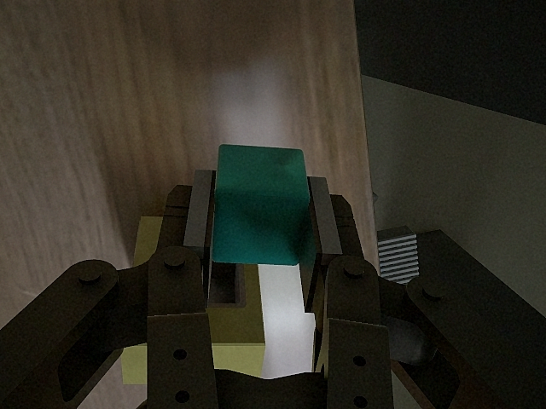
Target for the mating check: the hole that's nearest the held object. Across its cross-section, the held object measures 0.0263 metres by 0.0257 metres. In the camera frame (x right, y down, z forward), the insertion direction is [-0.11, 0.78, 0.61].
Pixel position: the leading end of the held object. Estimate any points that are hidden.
(255, 238)
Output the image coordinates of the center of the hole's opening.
(199, 274)
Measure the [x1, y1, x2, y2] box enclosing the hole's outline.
[156, 247, 240, 303]
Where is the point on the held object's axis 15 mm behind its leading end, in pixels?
(258, 200)
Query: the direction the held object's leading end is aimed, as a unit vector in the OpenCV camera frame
[-0.10, 0.79, 0.60]
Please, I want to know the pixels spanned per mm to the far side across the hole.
2.0
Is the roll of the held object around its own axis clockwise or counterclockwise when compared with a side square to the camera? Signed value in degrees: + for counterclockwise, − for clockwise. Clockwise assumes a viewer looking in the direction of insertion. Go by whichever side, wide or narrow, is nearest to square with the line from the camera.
4
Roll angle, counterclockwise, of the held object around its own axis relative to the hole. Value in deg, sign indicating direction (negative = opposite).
-3
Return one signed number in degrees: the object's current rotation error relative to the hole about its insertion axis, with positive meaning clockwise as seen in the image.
3
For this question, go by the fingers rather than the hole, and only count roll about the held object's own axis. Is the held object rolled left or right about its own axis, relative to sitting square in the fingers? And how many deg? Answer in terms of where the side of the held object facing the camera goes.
0 degrees
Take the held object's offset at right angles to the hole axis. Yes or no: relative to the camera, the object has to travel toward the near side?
No
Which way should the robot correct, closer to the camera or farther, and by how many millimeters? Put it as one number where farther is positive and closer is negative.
+8.5 mm
